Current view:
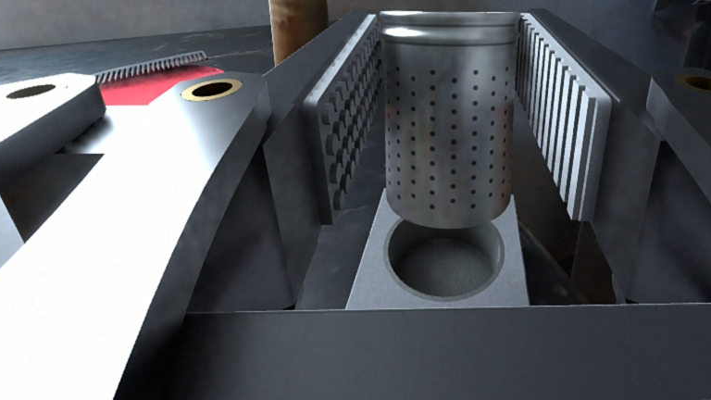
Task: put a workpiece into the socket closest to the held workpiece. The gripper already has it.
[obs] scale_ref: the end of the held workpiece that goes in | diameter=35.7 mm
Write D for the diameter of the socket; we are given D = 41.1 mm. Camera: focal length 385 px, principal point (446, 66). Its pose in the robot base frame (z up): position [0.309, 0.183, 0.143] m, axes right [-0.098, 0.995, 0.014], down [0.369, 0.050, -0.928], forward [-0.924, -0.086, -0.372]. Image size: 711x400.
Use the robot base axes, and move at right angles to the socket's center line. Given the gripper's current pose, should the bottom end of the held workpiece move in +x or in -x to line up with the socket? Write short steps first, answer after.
Move right ≈ -1.1 mm, along [-0.09, 1.00, 0.00]
Move away from the camera ≈ 17.6 mm, along [-1.00, -0.09, 0.00]
x: -1.1 × -0.09 + 17.6 × -1.0 = -17.5 mm
Final answer: -x

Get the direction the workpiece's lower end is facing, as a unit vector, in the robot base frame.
[0.23, 0.03, -0.97]

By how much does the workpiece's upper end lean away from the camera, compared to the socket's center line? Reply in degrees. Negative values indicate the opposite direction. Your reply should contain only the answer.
14

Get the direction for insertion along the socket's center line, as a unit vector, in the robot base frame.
[0.00, 0.00, -1.00]

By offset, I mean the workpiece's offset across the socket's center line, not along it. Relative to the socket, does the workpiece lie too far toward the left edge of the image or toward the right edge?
It lies too far toward the right edge.

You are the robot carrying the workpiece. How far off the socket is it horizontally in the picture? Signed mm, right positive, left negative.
+1.1 mm

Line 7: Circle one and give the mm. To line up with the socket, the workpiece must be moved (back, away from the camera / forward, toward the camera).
Back, away from the camera, 17.6 mm

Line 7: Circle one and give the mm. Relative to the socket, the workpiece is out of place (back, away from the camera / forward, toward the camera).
Forward, toward the camera, 17.6 mm
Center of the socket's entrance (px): (444, 245)
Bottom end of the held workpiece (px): (448, 198)
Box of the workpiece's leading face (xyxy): [387, 173, 509, 232]
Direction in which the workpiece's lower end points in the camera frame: [-0.01, 0.99, 0.14]
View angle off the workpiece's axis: 63°
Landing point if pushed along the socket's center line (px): (446, 288)
